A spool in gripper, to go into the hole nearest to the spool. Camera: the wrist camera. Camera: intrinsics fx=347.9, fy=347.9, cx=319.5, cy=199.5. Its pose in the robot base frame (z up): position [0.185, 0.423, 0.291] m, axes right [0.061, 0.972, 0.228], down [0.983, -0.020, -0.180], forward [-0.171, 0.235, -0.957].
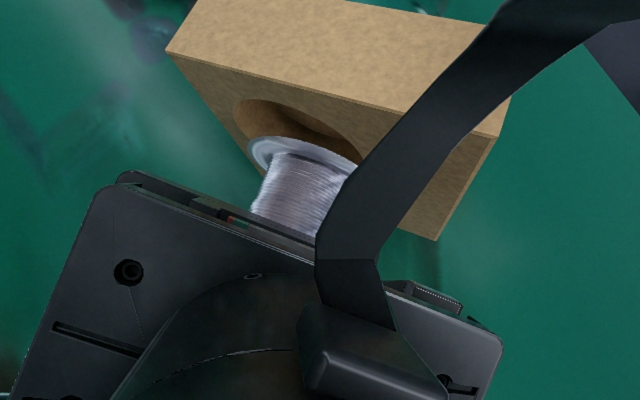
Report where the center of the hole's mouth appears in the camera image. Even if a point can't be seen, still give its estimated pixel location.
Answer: [298, 145]
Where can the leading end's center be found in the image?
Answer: [312, 172]
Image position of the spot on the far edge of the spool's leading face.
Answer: [301, 189]
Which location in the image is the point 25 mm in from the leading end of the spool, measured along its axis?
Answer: [293, 218]
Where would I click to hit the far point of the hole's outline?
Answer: [290, 166]
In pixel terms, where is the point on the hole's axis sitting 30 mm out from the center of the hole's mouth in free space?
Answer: [270, 201]
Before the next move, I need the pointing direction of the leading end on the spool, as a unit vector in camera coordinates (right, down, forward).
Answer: [0.34, -0.90, 0.28]
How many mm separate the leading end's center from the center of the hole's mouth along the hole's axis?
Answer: 6.9 mm
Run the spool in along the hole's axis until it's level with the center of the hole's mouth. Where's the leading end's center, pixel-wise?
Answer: [317, 160]
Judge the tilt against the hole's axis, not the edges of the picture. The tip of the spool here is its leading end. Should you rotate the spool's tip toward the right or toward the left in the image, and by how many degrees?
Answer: Toward the right, 3.0°
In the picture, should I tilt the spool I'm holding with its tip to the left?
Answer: No
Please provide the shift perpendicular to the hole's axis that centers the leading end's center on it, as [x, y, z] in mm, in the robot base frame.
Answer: [-5.5, -10.6, 5.7]
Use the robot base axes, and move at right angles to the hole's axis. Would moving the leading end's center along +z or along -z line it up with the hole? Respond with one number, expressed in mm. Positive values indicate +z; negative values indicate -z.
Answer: +5.7
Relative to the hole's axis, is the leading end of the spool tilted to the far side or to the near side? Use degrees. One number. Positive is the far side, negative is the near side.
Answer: +1.7
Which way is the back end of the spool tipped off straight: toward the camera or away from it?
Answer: The back end is tipped toward the camera.
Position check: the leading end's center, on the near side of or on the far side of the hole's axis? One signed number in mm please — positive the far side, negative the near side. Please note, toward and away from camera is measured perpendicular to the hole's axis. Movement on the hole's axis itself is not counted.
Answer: +6.2
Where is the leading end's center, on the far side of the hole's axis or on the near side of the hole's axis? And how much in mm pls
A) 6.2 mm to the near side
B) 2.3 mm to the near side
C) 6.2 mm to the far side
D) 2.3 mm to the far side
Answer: C
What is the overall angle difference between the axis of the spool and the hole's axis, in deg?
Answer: 3.5°
